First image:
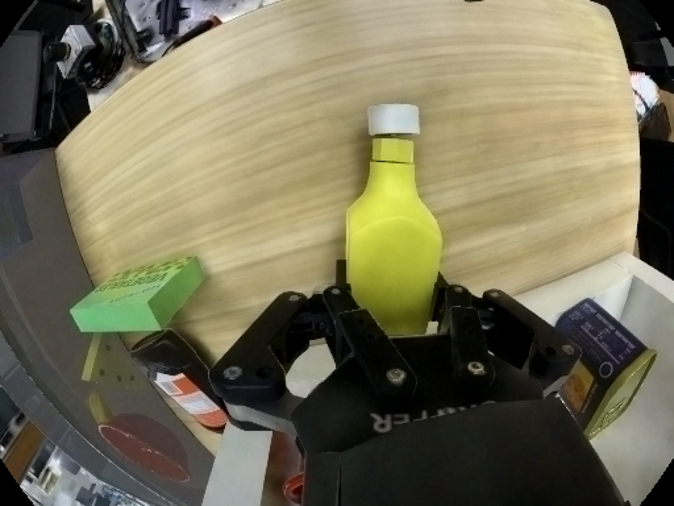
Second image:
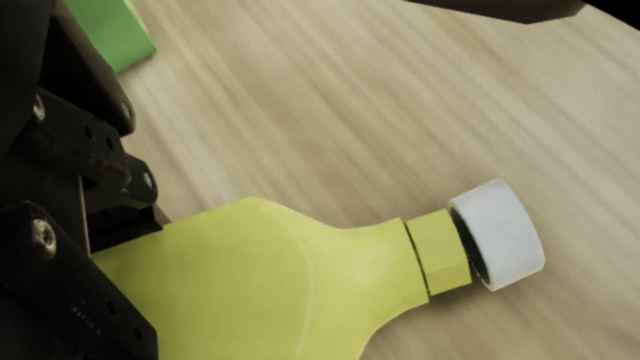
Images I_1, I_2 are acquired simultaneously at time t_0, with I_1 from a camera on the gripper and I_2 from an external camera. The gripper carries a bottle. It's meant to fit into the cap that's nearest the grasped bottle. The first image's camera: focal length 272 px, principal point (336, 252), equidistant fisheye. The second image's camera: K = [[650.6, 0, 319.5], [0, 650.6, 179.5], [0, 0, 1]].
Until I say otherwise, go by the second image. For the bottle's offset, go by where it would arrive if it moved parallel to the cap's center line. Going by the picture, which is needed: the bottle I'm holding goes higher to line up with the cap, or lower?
lower
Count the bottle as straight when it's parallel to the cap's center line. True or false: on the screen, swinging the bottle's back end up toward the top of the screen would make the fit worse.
True
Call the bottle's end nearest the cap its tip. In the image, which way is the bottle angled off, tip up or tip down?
Tip down
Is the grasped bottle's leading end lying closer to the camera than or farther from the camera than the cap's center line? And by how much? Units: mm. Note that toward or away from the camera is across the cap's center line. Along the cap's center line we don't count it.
Closer, 1.5 mm
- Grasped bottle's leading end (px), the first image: (393, 140)
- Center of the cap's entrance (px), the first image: (394, 134)
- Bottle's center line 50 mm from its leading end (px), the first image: (388, 232)
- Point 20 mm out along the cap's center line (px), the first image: (396, 170)
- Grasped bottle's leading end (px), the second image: (456, 245)
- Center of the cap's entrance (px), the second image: (470, 245)
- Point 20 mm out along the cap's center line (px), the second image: (402, 277)
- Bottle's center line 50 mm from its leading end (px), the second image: (280, 305)
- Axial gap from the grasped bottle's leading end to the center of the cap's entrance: 3.4 mm
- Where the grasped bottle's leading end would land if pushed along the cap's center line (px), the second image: (468, 239)
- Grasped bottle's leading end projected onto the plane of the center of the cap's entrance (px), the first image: (393, 133)
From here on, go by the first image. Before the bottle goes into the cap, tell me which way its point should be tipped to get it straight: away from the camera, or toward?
Toward
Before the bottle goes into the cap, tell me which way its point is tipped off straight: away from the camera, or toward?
Away
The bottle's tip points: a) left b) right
b
